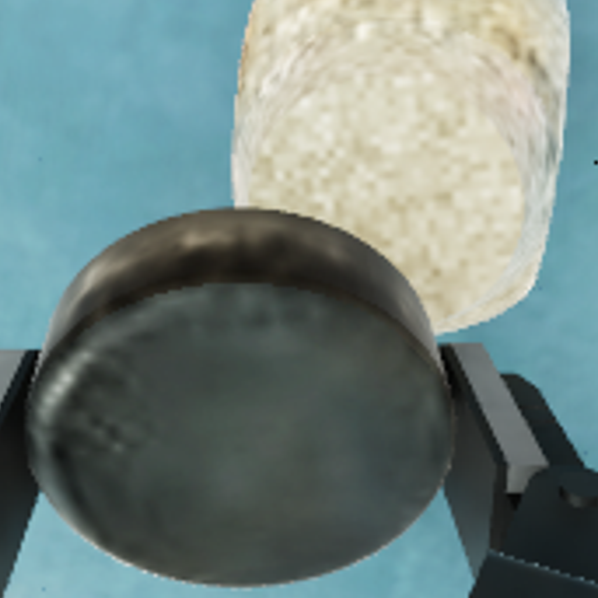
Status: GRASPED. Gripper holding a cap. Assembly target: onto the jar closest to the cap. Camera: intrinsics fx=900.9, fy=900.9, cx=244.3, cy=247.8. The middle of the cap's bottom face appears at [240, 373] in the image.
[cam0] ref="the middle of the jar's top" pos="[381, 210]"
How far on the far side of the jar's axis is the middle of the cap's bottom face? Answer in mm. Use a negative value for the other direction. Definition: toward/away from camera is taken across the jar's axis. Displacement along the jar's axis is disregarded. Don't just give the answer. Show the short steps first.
Leading end at [240, 373], jar at [381, 210]
Gap along the axis ≈ 41.1 mm
Pushed straight on, it lands at [283, 269]
Its miss has a component of 85.7 px away from the camera
Scale that way ≈ 4.46 px/mm
Offset = 85.7 / 4.46 = 19.2 mm
Final answer: +19.2

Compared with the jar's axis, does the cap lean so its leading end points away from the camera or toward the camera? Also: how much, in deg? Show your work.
If it were straight, the cap would be seen about 35° from end-on
It's seen about 41° from end-on
Its tail end leans 41 - 35 = 6° away from the camera, so its leading end points toward the camera
Final answer: Toward, 6°
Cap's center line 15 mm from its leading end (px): [239, 437]
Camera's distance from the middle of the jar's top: 18.1 cm
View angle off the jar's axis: 22°
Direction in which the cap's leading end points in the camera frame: [0.00, -0.55, 0.84]
